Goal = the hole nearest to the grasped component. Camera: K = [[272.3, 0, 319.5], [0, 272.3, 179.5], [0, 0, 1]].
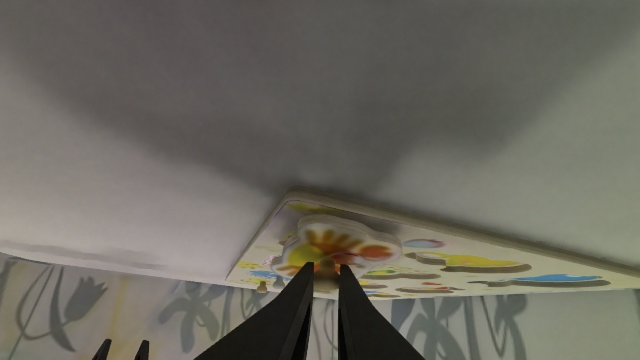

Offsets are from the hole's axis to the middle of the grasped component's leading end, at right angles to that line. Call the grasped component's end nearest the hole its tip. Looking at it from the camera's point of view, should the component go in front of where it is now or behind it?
behind

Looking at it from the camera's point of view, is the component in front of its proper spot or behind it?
front

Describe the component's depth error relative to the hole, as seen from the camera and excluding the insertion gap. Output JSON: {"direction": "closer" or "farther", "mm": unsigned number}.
{"direction": "closer", "mm": 14}

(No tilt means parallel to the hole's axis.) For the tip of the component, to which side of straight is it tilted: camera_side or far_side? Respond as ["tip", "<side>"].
["tip", "far_side"]
